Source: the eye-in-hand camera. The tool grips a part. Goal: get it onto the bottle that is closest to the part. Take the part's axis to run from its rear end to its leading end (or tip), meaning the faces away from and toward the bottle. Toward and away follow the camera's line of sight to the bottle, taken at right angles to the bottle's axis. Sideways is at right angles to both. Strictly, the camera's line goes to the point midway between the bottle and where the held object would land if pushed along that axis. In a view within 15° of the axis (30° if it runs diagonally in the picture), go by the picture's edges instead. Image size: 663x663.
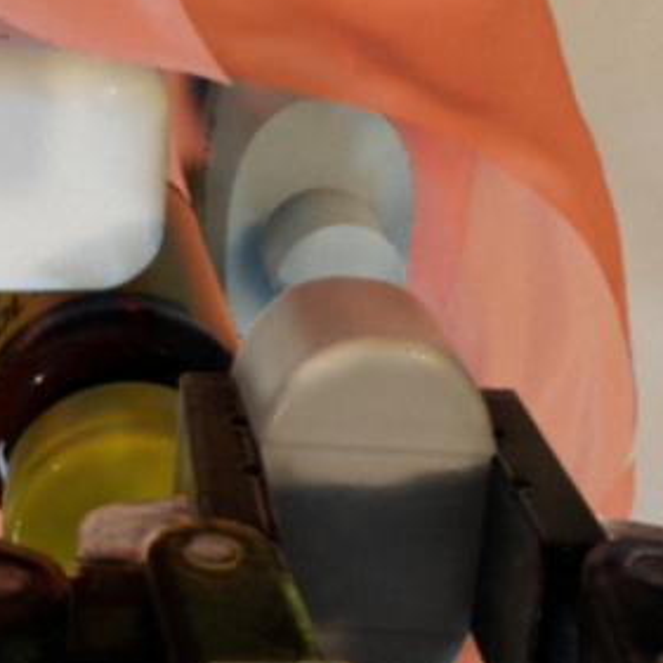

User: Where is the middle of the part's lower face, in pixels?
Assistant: (333, 455)
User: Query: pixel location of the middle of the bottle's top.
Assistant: (340, 283)
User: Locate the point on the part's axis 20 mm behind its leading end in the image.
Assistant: (364, 538)
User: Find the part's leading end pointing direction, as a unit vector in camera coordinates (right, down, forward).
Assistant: [0.02, -0.26, 0.96]
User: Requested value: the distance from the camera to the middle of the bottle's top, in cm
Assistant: 20.4 cm
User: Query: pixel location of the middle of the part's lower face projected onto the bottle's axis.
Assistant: (402, 409)
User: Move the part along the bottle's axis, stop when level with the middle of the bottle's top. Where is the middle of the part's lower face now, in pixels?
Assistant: (282, 323)
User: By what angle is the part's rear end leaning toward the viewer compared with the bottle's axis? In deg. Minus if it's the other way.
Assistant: 7
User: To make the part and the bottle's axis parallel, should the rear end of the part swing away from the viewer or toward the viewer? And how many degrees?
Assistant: away, 7°
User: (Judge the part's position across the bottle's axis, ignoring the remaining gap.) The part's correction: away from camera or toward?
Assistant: Toward the camera.
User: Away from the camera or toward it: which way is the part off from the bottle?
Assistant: away
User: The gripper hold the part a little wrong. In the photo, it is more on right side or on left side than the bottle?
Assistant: Left side
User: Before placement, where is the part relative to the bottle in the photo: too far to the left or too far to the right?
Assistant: It's too far to the left.
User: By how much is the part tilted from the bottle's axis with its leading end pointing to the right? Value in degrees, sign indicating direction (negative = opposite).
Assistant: 0
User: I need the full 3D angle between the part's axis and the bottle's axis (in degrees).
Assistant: 7°
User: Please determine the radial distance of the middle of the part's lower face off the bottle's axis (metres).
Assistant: 0.0100 m
